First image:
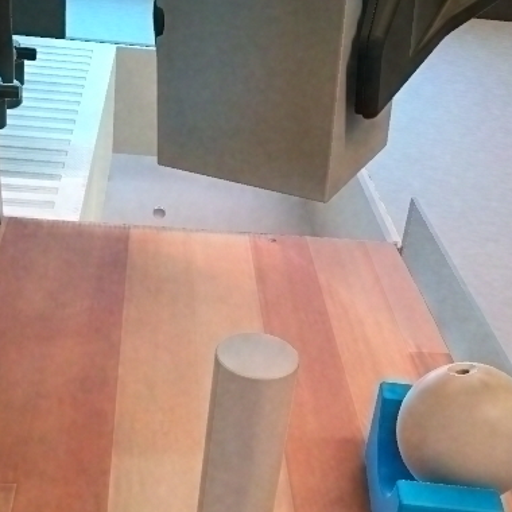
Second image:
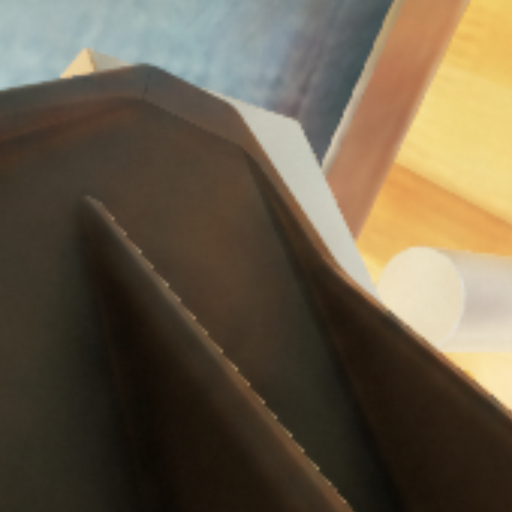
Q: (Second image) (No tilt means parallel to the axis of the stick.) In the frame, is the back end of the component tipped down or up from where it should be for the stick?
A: up
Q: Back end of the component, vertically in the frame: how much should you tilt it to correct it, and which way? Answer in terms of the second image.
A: 3°, down
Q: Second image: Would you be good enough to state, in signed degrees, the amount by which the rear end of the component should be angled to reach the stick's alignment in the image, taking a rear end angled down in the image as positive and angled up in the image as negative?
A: +3°
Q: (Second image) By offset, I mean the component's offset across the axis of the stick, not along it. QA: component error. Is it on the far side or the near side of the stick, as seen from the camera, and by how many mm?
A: Near side, 3.0 mm
